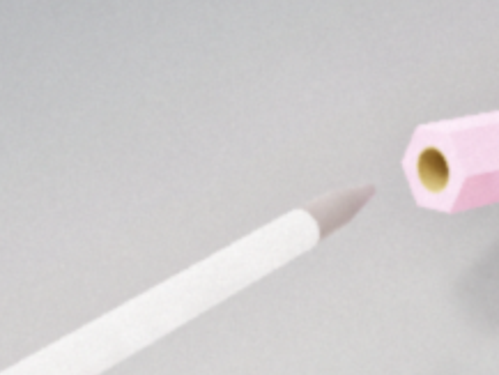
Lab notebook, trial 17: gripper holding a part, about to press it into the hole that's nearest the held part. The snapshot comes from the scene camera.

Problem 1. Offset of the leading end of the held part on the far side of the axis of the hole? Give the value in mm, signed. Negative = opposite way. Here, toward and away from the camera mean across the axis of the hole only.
-1.6
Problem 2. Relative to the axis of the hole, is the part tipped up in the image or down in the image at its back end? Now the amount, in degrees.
down, 11°
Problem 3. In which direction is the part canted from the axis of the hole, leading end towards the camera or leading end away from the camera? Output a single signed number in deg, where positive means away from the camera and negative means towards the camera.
9
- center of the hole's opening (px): (433, 169)
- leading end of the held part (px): (372, 188)
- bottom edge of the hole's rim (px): (437, 191)
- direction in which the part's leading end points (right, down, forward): [0.56, -0.42, 0.72]
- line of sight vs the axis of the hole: 47°
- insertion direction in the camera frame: [0.73, -0.24, 0.64]
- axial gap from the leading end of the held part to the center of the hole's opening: 11.5 mm
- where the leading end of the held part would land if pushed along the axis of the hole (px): (442, 172)
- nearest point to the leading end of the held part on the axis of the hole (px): (363, 184)
